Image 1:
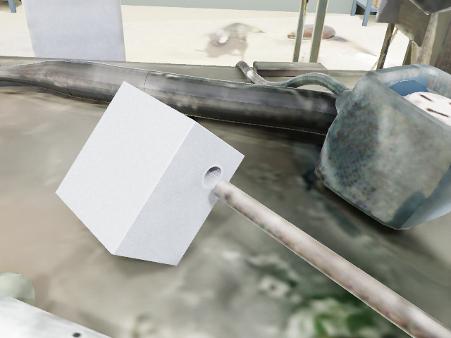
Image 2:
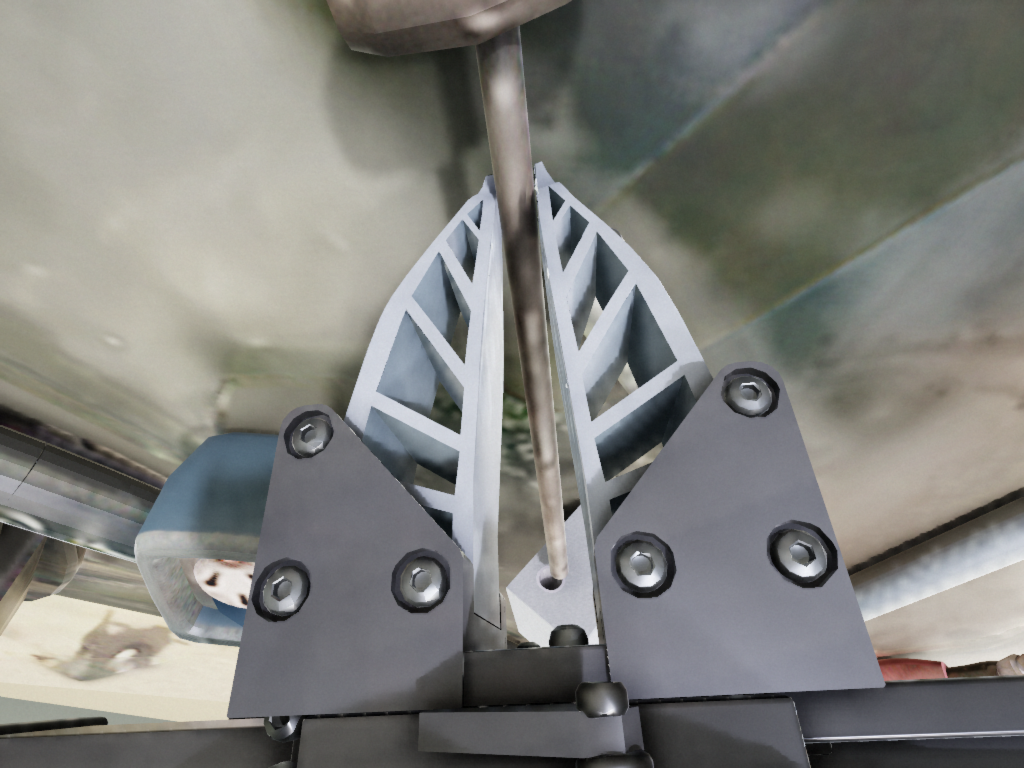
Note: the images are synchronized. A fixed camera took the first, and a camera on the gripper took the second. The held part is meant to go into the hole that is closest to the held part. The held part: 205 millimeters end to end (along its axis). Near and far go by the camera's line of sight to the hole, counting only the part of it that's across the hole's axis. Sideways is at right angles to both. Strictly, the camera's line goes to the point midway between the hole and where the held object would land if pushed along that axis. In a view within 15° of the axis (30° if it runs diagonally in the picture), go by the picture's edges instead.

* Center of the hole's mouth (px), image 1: (212, 176)
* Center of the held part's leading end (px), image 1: (219, 187)
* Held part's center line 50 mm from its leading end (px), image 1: (330, 262)
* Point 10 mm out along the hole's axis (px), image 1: (229, 187)
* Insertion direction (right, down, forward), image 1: [-0.68, -0.43, 0.59]
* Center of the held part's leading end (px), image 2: (559, 571)
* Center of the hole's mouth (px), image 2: (550, 578)
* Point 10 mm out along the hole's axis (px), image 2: (548, 567)
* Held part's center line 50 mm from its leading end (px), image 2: (549, 499)
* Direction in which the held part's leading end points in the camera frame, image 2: [0.13, 0.71, 0.69]
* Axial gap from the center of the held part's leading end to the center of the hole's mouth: 8.5 mm
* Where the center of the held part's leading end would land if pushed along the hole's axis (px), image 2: (560, 581)
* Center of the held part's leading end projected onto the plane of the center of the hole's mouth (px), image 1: (205, 177)
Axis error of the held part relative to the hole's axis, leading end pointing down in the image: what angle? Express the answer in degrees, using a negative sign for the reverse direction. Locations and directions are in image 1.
0
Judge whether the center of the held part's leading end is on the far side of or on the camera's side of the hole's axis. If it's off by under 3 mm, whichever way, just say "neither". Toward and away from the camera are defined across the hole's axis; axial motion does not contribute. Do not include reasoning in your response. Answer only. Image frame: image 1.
Camera's side
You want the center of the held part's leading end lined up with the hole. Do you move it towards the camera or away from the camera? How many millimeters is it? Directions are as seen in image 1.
Away, 3.7 mm
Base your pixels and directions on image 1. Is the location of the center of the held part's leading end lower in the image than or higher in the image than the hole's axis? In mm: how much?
Lower, 2.0 mm
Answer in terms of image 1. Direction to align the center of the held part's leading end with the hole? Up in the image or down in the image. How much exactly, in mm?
Up, 2.0 mm
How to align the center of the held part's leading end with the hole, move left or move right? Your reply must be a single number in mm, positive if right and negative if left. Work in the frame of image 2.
-3.9
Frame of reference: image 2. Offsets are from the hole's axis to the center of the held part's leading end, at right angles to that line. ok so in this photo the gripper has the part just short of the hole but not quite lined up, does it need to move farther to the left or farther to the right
farther to the left
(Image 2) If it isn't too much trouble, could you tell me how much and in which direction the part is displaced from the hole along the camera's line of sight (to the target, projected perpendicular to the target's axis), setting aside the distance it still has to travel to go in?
1.6 mm toward the camera
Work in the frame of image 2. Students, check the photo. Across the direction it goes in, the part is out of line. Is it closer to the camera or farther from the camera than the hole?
Closer
